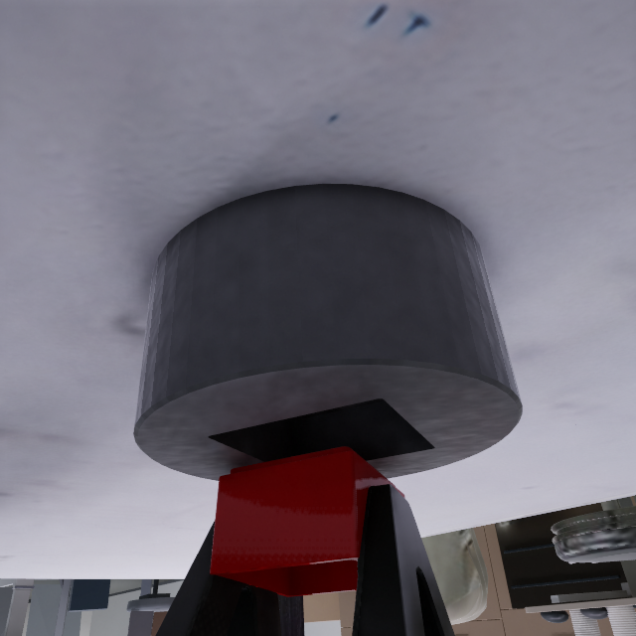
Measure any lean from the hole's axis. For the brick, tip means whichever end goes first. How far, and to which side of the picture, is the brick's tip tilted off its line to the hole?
3° to the right
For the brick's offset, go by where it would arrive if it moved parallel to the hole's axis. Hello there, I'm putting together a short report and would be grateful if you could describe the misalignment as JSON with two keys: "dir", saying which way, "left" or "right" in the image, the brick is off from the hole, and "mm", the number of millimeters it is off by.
{"dir": "left", "mm": 3.2}
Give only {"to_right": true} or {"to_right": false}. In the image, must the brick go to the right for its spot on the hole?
{"to_right": true}
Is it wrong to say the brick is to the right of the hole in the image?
Yes
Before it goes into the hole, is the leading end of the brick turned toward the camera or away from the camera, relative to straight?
away
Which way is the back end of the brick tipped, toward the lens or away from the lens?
Toward the lens
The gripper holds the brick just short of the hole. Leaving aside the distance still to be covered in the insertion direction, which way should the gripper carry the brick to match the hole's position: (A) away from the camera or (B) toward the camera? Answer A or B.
B
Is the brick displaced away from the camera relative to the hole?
Yes
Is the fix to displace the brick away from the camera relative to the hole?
No
